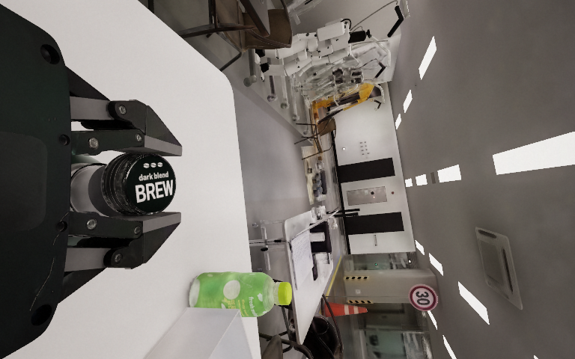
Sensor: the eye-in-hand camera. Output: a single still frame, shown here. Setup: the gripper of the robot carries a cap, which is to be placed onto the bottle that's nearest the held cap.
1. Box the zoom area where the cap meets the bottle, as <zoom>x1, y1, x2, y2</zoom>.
<zoom>60, 150, 170, 260</zoom>
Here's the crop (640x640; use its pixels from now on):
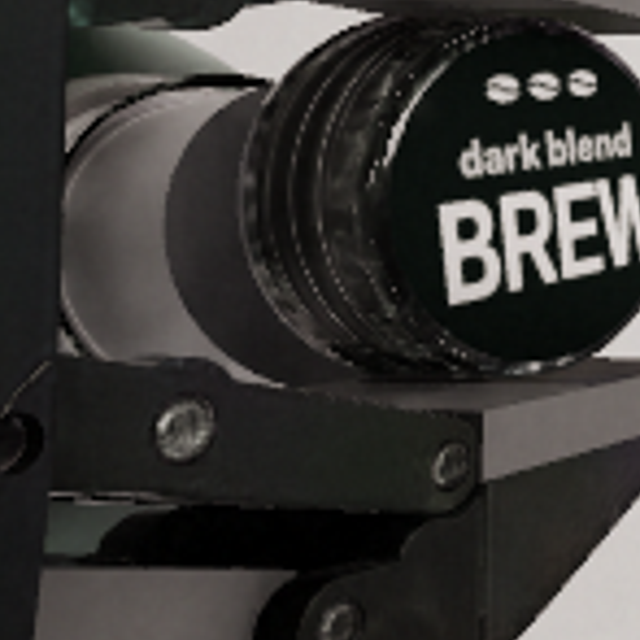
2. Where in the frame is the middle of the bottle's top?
(337, 234)
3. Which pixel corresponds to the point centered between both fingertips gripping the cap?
(597, 196)
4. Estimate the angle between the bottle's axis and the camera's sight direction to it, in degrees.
38
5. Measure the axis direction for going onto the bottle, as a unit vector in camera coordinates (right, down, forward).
[-0.95, 0.14, 0.29]
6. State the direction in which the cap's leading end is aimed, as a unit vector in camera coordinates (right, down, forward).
[-0.95, 0.01, 0.31]
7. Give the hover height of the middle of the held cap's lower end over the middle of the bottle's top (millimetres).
9.2
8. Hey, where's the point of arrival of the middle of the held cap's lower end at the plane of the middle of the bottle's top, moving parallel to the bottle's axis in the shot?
(354, 207)
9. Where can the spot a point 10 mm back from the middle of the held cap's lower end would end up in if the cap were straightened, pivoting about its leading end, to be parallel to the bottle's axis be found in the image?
(490, 182)
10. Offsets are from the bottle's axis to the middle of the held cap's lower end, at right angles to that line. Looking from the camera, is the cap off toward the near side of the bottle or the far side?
Far side
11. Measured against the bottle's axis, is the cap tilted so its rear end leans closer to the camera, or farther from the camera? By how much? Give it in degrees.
2° closer
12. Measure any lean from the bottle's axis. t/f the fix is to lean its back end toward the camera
false
